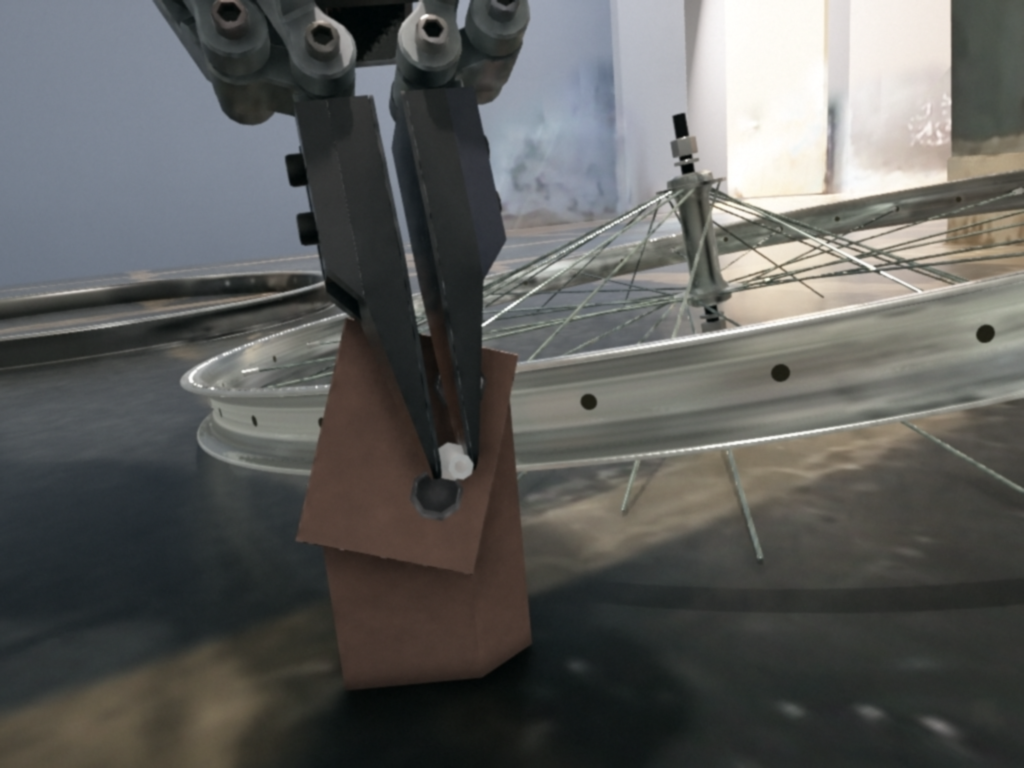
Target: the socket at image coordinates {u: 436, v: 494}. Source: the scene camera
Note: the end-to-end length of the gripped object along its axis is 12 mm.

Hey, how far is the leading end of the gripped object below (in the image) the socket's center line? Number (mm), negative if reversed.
-8
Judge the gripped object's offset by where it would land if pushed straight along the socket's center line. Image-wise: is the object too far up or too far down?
Too far up
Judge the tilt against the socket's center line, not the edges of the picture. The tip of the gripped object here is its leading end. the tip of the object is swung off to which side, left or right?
left
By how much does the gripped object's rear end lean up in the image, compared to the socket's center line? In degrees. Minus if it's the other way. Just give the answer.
-1
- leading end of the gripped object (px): [449, 460]
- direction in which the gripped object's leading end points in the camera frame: [-0.22, 0.03, 0.98]
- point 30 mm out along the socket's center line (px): [435, 513]
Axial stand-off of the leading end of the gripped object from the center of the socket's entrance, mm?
Unclear from nearly end-on: about 12 to 28 mm. A look from the side would settle it.
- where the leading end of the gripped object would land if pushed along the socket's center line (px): [448, 454]
